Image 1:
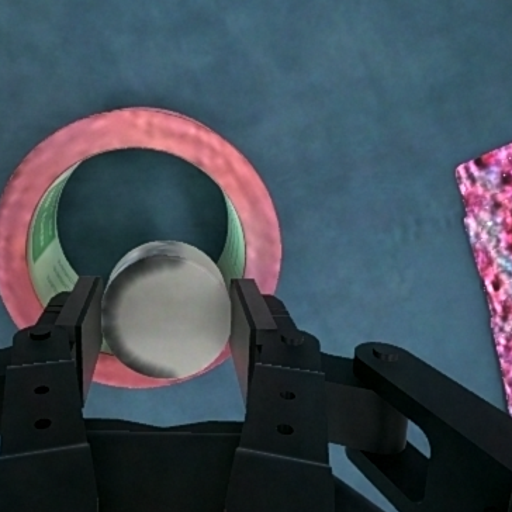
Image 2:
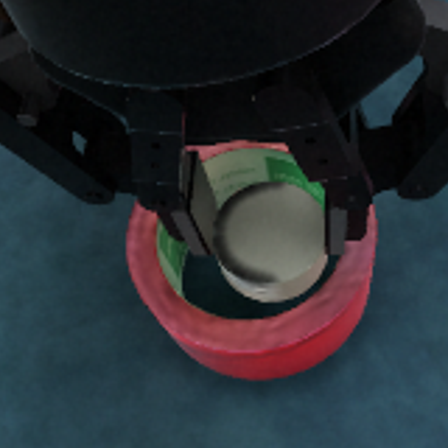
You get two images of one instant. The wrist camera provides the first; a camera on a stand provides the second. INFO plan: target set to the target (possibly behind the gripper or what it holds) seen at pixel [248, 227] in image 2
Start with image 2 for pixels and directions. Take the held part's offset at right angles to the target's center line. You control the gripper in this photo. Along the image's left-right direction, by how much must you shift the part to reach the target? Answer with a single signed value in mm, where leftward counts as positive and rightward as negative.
+7 mm

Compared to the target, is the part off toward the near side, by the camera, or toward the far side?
Toward the near side, 15 mm.

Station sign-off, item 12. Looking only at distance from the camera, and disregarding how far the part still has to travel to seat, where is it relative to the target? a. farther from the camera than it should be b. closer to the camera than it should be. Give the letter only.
b
